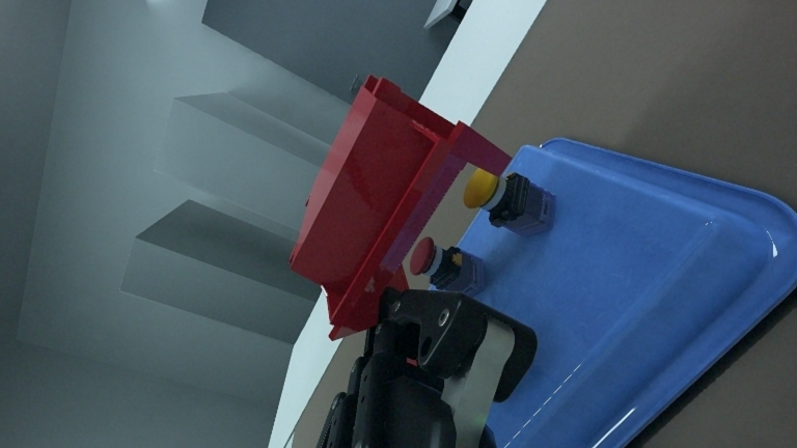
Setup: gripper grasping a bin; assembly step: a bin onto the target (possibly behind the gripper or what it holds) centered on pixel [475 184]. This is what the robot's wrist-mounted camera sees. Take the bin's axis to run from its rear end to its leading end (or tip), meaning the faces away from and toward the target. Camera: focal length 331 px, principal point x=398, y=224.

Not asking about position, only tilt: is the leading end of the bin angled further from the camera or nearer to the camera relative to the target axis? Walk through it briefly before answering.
If it were straight, the bin would be seen about 72° from end-on
It's seen about 68° from end-on
Its rear end leans 72 - 68 = 4° nearer to the camera, so its leading end points further from the camera
=> further
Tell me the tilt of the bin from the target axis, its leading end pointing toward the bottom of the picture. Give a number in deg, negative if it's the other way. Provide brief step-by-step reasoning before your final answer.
Leading end at x=426, y=200
50 mm back along its center line: x=367, y=170
If it were straight, that would be at x=366, y=170
The difference has a component of 1.1 px toward the top of the picture
At about 1.42 px/mm, that's 1.1 / 1.42 = 0.8 mm
Its rear end leans asin(0.8 / 50) = 1° that way, so its leading end points toward the bottom of the picture
=> +1
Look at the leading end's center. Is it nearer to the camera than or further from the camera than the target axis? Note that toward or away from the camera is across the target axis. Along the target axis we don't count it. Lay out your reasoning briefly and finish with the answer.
Leading end at x=426, y=200, target at x=475, y=184
Gap along the axis ≈ 35.5 mm
Pushed straight on, it lands at x=464, y=219
Its miss has a component of 7.4 px nearer to the camera
Scale that way ≈ 0.54 px/mm
Offset = 7.4 / 0.54 = 13.7 mm
=> nearer
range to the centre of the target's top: 27.6 cm
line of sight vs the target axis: 65°
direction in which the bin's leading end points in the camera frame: [0.86, 0.40, 0.33]
